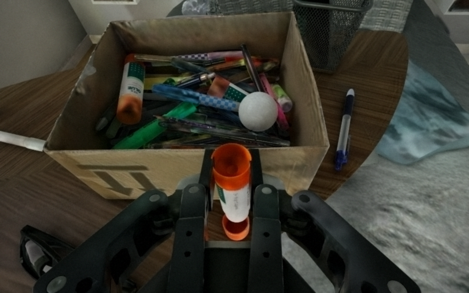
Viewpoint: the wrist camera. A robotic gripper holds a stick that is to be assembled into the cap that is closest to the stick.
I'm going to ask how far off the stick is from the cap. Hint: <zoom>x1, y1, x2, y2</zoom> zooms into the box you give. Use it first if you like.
<zoom>180, 150, 280, 250</zoom>
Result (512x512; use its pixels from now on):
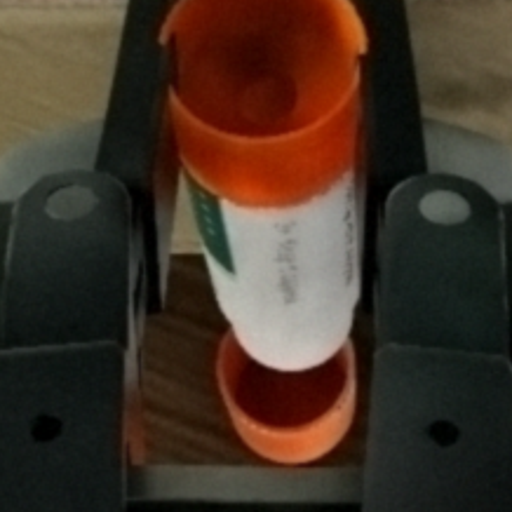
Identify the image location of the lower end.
(291, 308)
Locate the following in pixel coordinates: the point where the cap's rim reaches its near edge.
(296, 427)
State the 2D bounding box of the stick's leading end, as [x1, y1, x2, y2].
[230, 249, 353, 370]
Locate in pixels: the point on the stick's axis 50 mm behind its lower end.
(279, 205)
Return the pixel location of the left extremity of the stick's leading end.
(231, 319)
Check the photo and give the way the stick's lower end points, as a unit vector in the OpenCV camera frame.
[0.05, 0.55, 0.83]
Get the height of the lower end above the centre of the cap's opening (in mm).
5.1 mm
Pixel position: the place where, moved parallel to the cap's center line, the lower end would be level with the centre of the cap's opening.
(293, 317)
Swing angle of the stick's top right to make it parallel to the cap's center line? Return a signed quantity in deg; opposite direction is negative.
-1
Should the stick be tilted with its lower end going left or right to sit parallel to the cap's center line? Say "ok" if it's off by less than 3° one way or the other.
ok
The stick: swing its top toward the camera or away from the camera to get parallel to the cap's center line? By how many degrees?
away, 1°
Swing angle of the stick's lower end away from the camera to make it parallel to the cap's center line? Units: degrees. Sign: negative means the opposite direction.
-1
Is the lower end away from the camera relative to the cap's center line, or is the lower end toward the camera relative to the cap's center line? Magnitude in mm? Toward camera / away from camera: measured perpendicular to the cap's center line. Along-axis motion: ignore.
away, 8.4 mm
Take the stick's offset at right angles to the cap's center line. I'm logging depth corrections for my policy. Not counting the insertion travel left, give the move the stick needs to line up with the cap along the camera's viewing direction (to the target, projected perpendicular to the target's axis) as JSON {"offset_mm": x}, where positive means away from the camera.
{"offset_mm": -8.4}
